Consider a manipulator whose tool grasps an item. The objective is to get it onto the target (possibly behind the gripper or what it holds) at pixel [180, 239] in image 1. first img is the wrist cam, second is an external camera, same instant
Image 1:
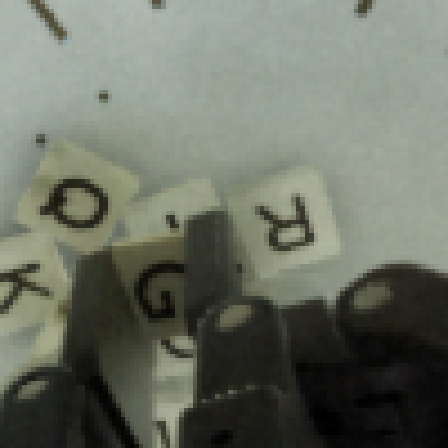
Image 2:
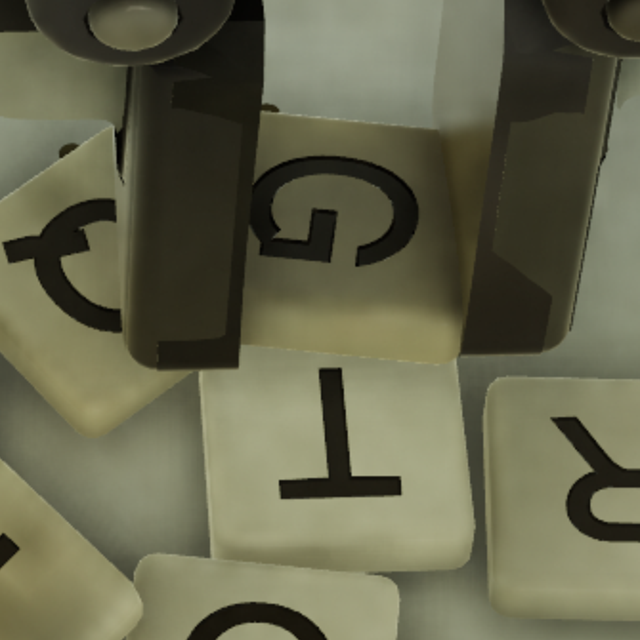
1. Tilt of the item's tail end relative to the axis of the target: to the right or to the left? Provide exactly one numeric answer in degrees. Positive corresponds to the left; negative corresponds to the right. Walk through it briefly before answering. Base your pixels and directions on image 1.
Leading end at (170, 281)
10 mm back along its center line: (166, 299)
If it were straight, that would be at (169, 306)
The difference has a component of 3.3 px to the left
At about 5.84 px/mm, that's 3.3 / 5.84 = 0.6 mm
Its tail end leans asin(0.6 / 10) = 3° that way, so its leading end points to the right
Answer: 3
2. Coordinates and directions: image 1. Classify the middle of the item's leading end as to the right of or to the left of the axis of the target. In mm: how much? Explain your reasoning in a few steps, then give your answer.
Leading end at (170, 281), target at (180, 239)
Gap along the axis ≈ 20.0 mm
Pushed straight on, it lands at (172, 239)
Its miss has a component of 7.7 px to the left
Scale that way ≈ 5.02 px/mm
Offset = 7.7 / 5.02 = 1.5 mm
Answer: Left, 1.5 mm
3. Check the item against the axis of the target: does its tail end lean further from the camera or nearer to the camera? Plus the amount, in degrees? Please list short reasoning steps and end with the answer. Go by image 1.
Leading end at (170, 281)
10 mm back along its center line: (166, 299)
If it were straight, that would be at (169, 306)
The difference has a component of 6.4 px nearer to the camera
At about 5.26 px/mm, that's 6.4 / 5.26 = 1.2 mm
Its tail end leans asin(1.2 / 10) = 7° that way, so its leading end points further from the camera
Answer: Nearer, 7°
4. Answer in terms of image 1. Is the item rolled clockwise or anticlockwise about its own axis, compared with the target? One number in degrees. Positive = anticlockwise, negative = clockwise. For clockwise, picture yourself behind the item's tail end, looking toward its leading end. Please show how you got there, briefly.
Across its leading end, its midline runs from (120, 290) to (221, 272)
Matched to the target, that would run from (123, 298) to (219, 264)
So it's rolled about 10° clockwise
Answer: -10
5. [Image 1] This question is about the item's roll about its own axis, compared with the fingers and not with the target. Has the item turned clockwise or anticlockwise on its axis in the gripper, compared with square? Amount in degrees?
Clockwise, 10°
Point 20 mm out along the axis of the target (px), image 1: (179, 281)
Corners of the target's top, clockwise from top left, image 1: (118, 215), (207, 181), (242, 264), (155, 295)
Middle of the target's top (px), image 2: (336, 432)
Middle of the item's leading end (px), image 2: (332, 258)
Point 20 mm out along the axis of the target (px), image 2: (353, 264)
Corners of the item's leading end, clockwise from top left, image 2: (211, 150), (480, 177), (459, 371), (177, 342)
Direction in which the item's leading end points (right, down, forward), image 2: [-0.04, 0.66, 0.75]
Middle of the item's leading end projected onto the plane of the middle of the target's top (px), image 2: (316, 426)
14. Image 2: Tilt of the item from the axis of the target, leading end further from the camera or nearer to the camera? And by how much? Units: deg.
Nearer, 8°
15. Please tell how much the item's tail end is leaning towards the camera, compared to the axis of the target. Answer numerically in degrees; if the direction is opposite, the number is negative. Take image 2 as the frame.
-8
